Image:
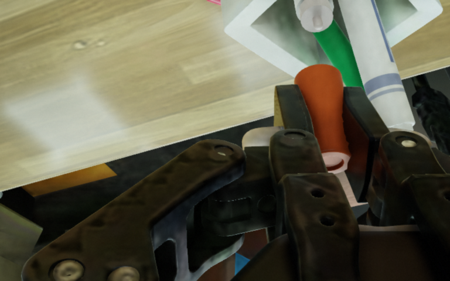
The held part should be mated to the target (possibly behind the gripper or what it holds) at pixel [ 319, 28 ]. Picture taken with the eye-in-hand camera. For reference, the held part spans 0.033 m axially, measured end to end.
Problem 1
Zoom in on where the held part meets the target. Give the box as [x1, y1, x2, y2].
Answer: [220, 10, 430, 220]
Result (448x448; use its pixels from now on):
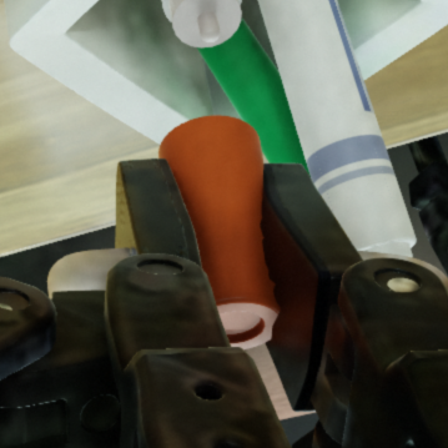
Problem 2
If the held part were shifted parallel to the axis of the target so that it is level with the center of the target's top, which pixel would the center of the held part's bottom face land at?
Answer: (183, 35)
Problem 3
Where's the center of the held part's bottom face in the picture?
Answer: (208, 148)
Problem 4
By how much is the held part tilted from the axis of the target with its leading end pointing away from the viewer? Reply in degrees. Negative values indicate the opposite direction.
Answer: 0
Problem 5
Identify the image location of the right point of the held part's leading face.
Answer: (259, 137)
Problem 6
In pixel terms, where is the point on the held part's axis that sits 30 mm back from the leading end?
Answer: (230, 310)
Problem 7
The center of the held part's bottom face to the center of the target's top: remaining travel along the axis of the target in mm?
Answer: 25.6 mm
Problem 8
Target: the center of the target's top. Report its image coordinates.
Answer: (211, 38)
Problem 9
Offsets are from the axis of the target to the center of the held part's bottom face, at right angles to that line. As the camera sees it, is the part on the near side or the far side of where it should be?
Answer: the near side
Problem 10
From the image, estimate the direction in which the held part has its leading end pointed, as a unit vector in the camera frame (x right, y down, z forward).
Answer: [0.00, -0.84, 0.55]
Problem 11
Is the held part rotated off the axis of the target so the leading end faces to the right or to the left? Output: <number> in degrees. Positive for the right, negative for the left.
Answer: +4
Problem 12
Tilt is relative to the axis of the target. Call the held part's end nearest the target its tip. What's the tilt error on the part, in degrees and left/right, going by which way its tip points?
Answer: 4° right
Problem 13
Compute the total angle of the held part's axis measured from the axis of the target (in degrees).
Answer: 4°
